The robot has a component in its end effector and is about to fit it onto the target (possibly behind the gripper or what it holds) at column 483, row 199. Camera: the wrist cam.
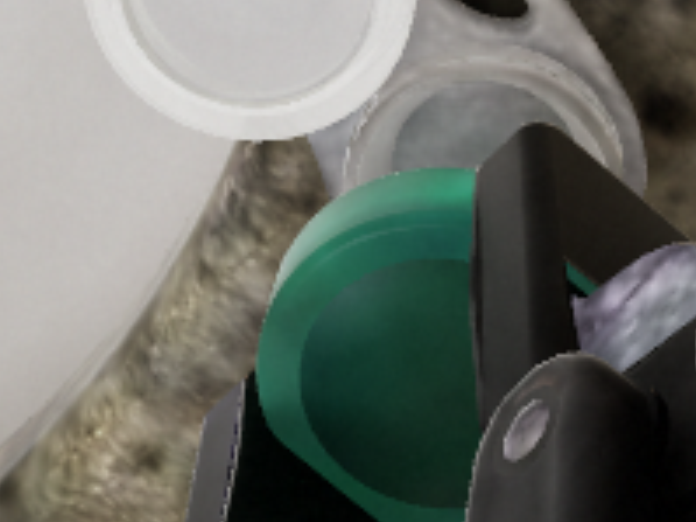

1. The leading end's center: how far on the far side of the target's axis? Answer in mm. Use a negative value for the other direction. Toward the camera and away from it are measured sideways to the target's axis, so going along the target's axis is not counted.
+2.0
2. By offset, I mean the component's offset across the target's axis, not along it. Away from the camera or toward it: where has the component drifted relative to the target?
Away from it
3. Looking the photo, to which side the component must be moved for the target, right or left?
Right
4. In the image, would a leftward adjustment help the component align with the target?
No
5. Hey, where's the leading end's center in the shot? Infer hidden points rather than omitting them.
x=449, y=327
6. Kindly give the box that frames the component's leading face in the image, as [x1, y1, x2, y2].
[271, 166, 628, 479]
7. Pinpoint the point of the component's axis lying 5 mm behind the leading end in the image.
x=445, y=359
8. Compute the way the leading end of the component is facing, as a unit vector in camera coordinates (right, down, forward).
[0.09, -0.32, 0.94]
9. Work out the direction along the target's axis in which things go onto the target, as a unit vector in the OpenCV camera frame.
[0.09, -0.32, 0.94]
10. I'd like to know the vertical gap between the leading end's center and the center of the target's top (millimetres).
20.2
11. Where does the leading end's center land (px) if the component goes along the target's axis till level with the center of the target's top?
x=461, y=215
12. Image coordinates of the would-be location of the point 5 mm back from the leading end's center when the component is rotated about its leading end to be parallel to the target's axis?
x=445, y=358
